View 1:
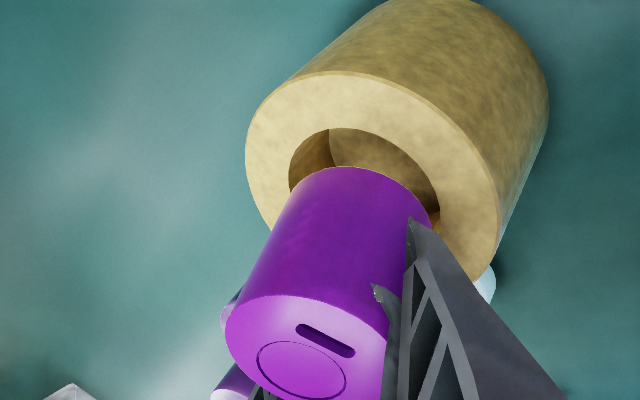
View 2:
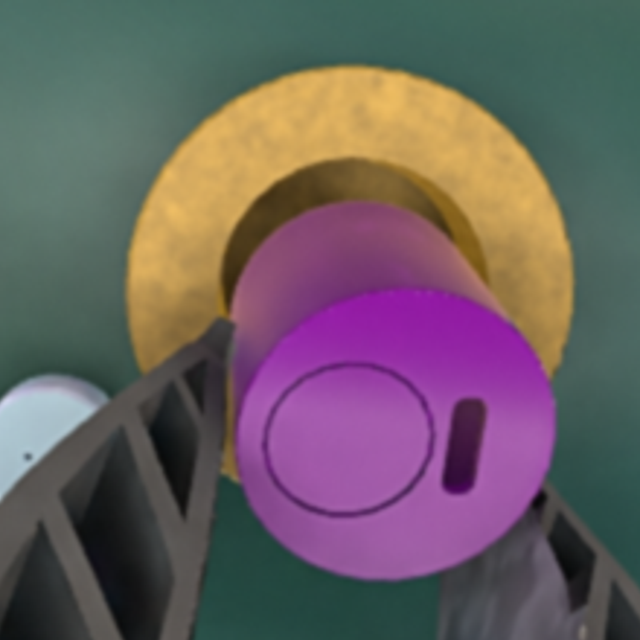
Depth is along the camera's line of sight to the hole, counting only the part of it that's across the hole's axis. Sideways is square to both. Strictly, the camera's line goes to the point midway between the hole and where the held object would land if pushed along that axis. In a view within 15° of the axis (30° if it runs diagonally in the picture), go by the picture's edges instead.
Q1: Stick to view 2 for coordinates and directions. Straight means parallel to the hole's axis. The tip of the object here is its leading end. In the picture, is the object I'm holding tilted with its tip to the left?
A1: Yes
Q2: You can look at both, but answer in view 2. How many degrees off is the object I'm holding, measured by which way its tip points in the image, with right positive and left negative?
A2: -1.7°
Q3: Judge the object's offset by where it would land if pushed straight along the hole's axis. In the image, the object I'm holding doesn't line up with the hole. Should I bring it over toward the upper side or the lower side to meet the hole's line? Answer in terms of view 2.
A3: upper
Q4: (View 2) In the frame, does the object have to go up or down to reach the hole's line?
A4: It has to go up in the frame.
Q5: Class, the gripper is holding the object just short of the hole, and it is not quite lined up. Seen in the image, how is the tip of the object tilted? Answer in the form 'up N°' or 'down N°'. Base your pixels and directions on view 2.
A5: up 11.4°
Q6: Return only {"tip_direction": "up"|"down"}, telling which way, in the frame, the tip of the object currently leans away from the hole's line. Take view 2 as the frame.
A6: {"tip_direction": "up"}
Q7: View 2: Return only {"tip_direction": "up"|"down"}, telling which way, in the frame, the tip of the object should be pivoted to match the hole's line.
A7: {"tip_direction": "down"}
